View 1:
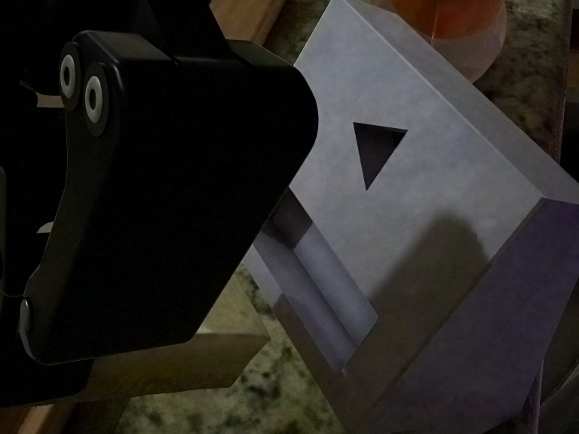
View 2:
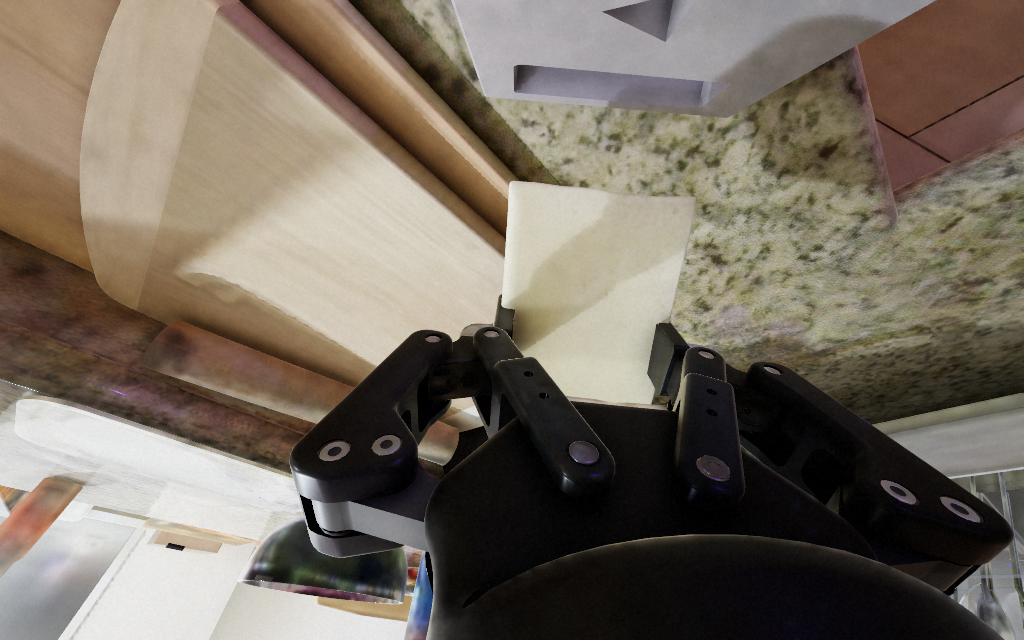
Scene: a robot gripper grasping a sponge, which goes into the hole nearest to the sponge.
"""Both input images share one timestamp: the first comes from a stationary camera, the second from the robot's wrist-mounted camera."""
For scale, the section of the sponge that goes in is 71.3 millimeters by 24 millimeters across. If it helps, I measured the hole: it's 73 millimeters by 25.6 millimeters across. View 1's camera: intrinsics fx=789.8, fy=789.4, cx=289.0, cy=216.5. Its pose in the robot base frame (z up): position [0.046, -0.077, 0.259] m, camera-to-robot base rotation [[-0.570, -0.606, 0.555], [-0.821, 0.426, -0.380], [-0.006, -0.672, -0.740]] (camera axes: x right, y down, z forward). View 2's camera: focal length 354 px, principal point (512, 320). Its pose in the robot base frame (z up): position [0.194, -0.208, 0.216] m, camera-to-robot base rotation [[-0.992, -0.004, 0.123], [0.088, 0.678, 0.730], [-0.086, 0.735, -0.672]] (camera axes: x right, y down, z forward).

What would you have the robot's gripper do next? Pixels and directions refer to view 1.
Shift the sponge 4.3 mm up in the image and 2.8 mm towards the camera. Then guide it straight in.
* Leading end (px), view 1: (204, 268)
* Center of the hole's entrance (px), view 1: (300, 260)
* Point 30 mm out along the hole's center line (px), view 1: (223, 254)
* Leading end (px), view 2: (598, 190)
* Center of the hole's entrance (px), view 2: (613, 88)
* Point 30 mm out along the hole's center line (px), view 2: (600, 176)
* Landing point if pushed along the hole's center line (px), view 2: (612, 93)
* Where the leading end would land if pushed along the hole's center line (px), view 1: (293, 273)
